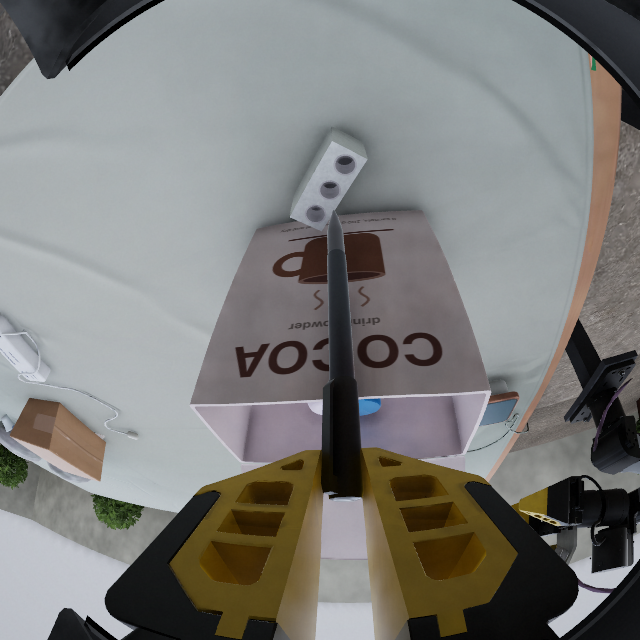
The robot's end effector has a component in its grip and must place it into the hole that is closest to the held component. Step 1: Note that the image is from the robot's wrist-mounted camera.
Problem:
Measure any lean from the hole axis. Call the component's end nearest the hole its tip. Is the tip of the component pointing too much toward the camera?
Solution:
Yes
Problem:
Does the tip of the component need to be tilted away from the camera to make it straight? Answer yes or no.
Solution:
yes
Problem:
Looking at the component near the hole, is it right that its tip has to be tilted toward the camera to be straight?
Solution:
No
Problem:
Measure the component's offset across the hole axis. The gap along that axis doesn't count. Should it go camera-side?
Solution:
Yes.
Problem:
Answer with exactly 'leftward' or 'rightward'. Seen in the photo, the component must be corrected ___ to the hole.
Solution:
leftward
